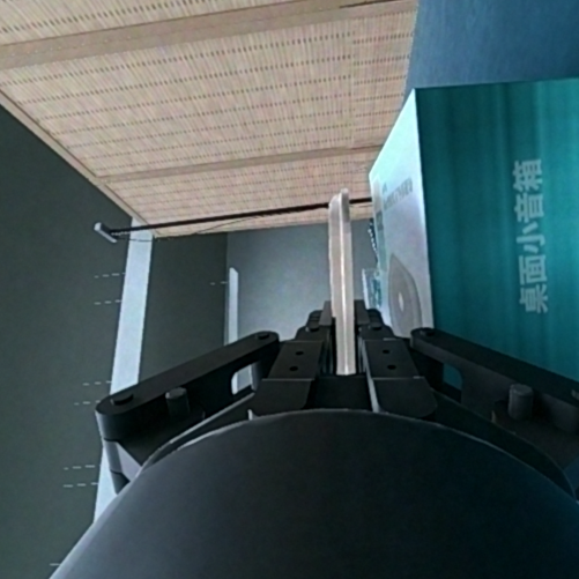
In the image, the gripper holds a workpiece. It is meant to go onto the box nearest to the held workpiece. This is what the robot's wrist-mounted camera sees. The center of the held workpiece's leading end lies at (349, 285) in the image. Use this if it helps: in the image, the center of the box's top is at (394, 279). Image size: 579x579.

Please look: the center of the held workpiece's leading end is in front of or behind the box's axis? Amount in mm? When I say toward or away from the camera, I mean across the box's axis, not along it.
Can't tell exactly from this view: somewhere between 2 mm behind and 21 mm behind. A closer look or another angle would help.
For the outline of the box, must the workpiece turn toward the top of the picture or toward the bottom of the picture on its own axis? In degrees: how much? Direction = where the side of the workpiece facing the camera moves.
Up, 9 deg
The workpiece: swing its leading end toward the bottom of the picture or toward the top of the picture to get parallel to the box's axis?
Up
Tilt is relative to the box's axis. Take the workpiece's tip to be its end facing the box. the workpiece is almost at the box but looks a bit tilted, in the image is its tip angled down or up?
its tip is angled down.
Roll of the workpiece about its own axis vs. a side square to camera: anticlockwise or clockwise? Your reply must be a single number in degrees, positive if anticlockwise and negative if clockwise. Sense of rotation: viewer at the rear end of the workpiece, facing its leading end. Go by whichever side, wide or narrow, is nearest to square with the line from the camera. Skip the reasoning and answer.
-17
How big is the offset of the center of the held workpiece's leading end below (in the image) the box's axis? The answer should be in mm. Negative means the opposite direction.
0
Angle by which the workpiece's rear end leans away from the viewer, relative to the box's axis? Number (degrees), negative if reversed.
1
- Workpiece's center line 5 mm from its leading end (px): (342, 285)
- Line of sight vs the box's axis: 81 deg
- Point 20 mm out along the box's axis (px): (364, 283)
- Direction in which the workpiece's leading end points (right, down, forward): [1.00, -0.04, -0.06]
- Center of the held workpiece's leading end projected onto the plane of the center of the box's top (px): (391, 280)
